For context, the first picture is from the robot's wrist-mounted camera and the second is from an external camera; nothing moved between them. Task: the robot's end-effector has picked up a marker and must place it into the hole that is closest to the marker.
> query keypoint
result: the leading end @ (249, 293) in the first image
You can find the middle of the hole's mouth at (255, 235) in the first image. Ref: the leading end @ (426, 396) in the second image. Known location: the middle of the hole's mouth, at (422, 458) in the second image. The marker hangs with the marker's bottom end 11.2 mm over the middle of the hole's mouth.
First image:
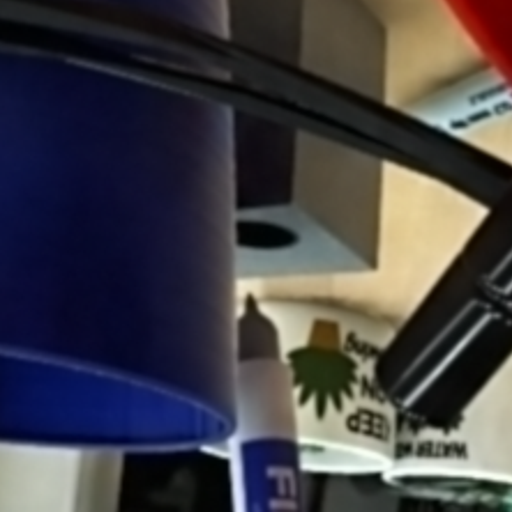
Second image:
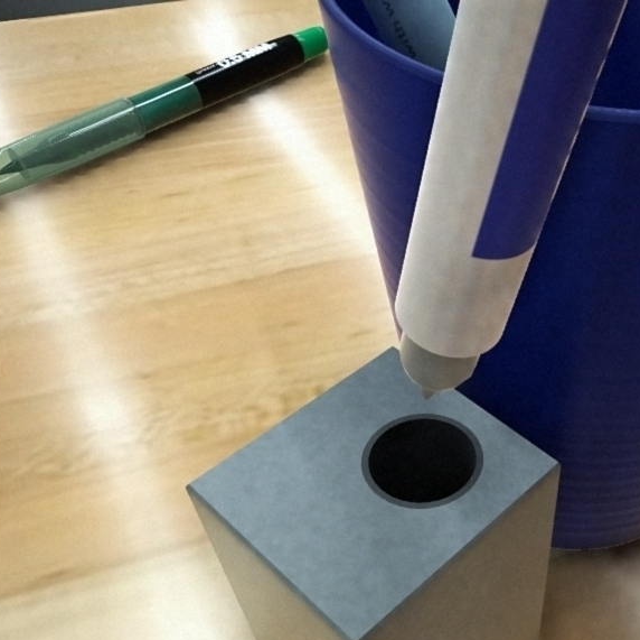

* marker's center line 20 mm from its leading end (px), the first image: (259, 399)
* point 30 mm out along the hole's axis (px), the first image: (240, 399)
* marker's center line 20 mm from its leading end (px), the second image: (460, 279)
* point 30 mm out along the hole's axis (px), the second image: (407, 272)
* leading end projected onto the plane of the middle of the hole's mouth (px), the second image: (430, 455)
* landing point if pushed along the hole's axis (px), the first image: (254, 233)
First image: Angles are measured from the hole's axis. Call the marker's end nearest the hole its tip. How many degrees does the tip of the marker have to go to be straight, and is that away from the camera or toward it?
10.7°, toward the camera
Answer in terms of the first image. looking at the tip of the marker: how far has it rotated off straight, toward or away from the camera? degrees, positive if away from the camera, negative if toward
+10.7°
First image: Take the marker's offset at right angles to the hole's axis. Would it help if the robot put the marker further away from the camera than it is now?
Yes
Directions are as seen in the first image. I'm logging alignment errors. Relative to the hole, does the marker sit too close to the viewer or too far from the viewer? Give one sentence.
It sits too close to the viewer.
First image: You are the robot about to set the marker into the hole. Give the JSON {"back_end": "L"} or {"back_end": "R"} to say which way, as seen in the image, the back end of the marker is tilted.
{"back_end": "R"}
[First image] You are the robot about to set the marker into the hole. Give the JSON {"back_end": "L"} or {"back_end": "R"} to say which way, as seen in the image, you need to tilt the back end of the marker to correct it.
{"back_end": "L"}
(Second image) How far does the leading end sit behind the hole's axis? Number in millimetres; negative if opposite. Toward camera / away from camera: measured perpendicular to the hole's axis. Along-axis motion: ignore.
0
